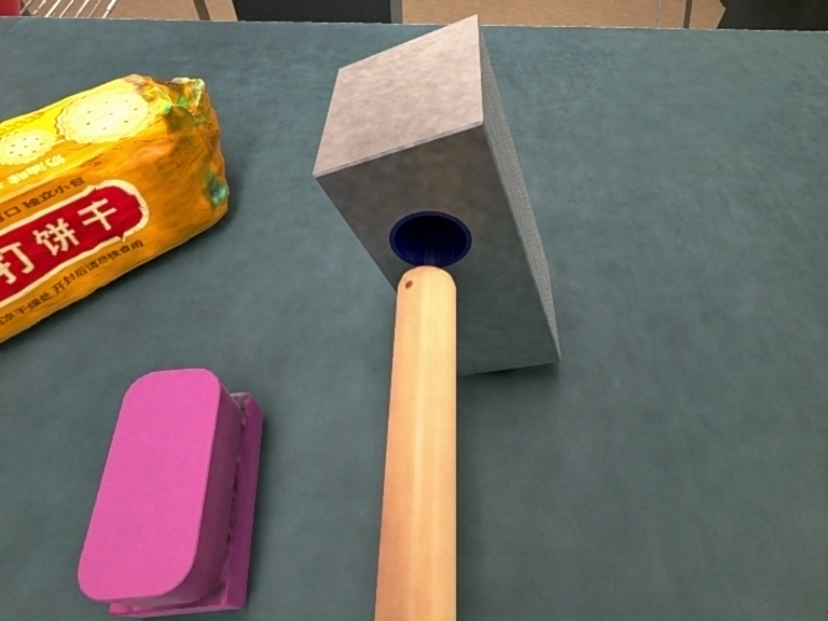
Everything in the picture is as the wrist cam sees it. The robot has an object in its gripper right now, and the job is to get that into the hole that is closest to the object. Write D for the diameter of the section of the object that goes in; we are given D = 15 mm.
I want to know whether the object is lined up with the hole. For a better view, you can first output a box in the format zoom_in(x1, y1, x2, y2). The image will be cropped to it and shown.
zoom_in(270, 190, 580, 500)
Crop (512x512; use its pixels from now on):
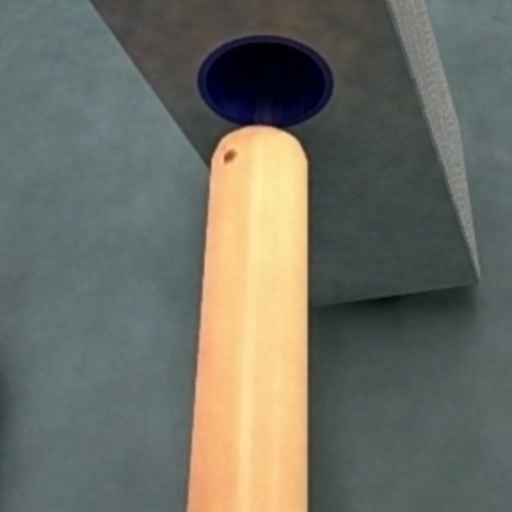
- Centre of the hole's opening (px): [265, 85]
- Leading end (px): [260, 137]
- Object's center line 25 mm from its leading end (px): [255, 282]
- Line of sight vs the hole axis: 47°
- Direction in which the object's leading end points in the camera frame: [0.04, -0.87, 0.49]
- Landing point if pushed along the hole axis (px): [261, 107]
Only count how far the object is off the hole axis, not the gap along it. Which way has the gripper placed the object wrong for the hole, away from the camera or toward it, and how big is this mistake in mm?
Away from the camera, 5.3 mm.
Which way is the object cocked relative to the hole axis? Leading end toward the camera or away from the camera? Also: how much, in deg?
5° toward
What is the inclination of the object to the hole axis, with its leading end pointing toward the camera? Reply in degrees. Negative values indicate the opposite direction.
5
